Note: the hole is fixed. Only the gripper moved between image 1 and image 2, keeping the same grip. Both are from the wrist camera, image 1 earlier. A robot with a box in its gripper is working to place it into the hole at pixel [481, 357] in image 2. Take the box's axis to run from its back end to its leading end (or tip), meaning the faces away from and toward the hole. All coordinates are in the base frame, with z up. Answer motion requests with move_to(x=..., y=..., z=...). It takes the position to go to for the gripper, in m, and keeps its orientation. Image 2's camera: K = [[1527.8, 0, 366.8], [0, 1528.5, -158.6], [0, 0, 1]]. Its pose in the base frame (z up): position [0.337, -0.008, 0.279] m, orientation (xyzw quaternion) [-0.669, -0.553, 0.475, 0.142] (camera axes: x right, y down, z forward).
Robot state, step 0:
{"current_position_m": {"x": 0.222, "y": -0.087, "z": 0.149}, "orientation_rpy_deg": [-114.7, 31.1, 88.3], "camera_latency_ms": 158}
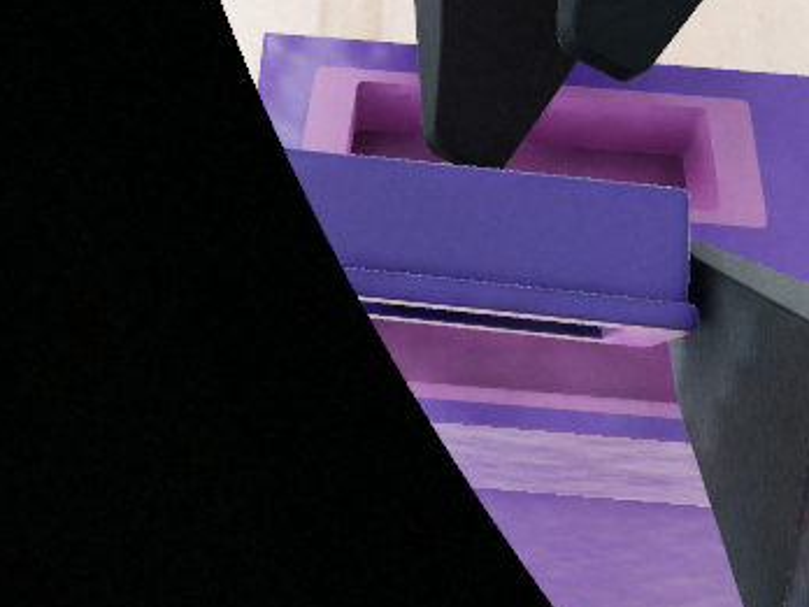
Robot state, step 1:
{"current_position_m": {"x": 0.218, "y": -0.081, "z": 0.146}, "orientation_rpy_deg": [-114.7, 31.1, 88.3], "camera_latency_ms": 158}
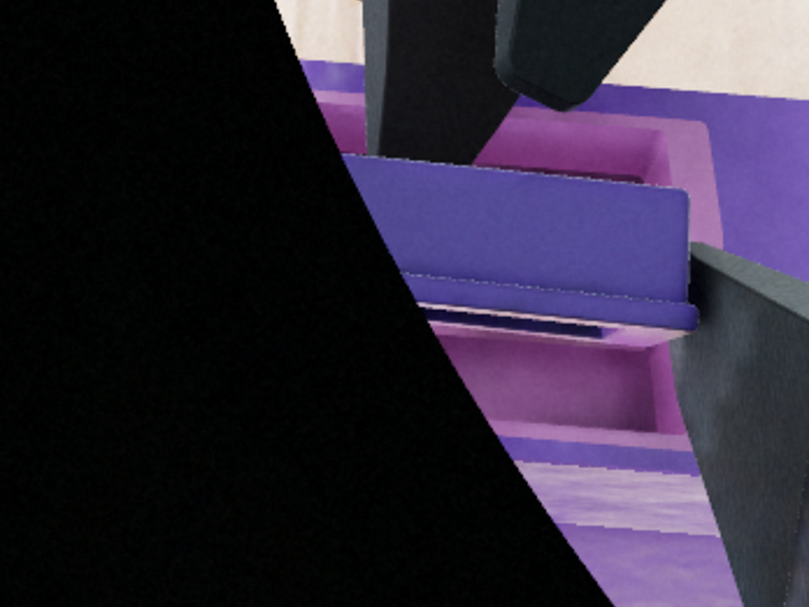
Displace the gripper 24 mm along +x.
move_to(x=0.242, y=-0.081, z=0.146)
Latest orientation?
[-114.7, 31.1, 88.3]
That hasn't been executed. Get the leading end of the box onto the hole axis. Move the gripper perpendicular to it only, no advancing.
move_to(x=0.217, y=-0.071, z=0.140)
